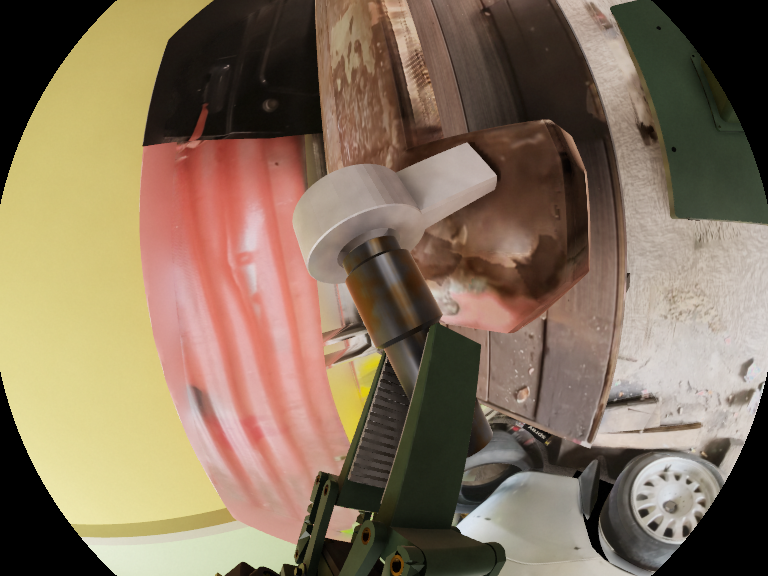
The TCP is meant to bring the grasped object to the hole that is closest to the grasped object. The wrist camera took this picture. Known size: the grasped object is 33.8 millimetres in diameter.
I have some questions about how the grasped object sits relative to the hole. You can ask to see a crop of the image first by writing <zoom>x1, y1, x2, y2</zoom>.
<zoom>260, 170, 470, 380</zoom>
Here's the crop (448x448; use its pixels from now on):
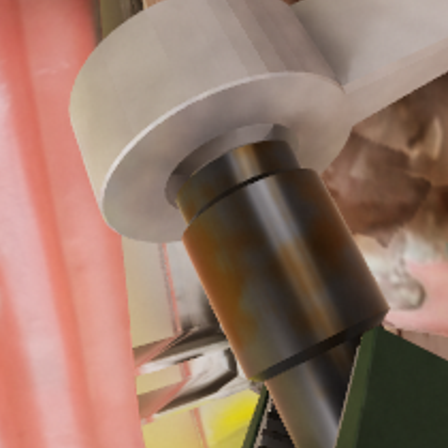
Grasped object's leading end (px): (231, 169)
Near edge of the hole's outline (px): (216, 136)
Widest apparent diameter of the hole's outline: 145 px
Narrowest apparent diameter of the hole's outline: 68 px
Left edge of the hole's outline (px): (168, 202)
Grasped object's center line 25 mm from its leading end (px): (279, 266)
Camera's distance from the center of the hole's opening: 13.9 cm
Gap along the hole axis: 2.8 mm
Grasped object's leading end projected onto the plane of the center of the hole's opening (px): (226, 159)
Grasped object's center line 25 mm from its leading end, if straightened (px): (276, 263)

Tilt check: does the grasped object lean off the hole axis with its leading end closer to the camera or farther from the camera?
Closer

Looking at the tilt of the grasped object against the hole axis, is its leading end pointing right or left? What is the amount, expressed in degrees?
1 degree left

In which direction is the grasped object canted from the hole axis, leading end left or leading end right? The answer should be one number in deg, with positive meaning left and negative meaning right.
1

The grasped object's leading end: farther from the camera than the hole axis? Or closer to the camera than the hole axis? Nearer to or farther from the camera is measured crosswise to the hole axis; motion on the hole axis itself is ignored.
Closer

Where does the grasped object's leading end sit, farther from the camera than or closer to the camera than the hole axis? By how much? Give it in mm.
6.6 mm closer
